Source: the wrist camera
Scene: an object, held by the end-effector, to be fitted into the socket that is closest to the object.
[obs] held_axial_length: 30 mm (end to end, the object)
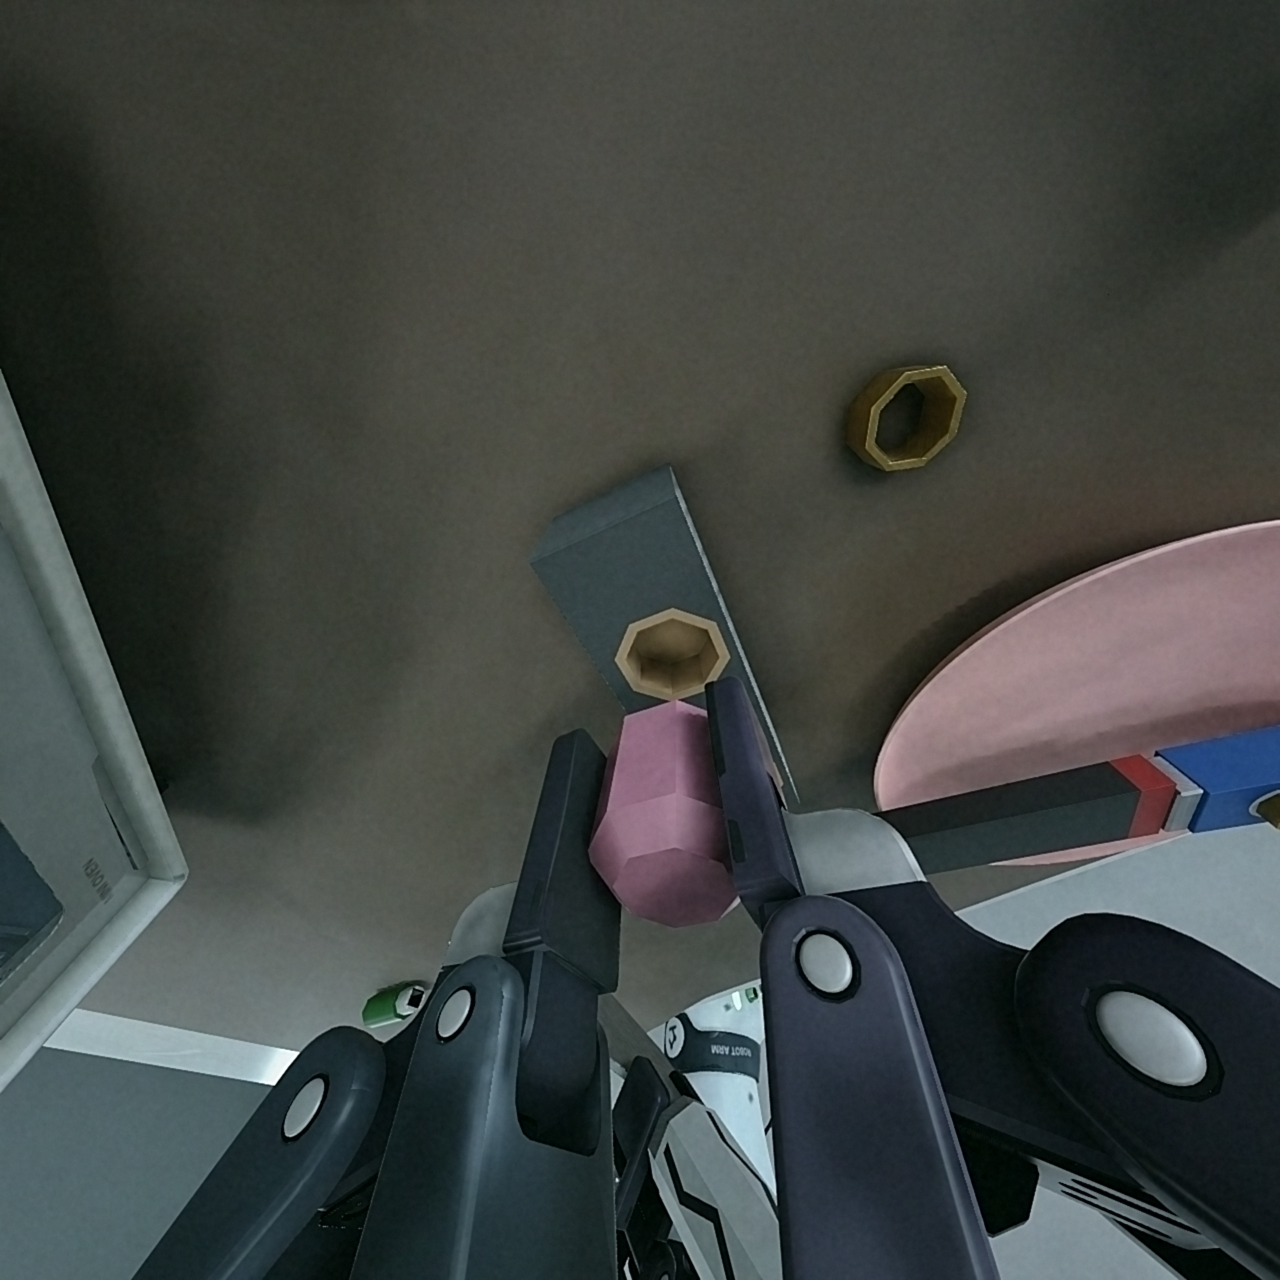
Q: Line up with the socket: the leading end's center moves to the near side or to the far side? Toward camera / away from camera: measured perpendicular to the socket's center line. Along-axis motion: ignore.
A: far side
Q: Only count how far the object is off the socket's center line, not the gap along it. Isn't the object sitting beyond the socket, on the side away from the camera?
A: No
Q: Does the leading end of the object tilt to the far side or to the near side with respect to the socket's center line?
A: far side
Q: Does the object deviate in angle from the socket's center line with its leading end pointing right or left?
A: right
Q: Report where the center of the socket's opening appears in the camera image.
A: [672, 658]
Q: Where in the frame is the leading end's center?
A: [675, 756]
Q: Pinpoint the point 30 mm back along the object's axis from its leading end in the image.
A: [675, 890]
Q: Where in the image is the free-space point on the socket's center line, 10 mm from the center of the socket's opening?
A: [673, 677]
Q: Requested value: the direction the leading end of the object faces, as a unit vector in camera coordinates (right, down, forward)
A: [0.08, -0.43, 0.90]
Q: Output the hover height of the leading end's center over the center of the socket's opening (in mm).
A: 50.2 mm
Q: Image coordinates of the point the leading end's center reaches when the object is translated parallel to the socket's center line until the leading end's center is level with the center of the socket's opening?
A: [666, 633]
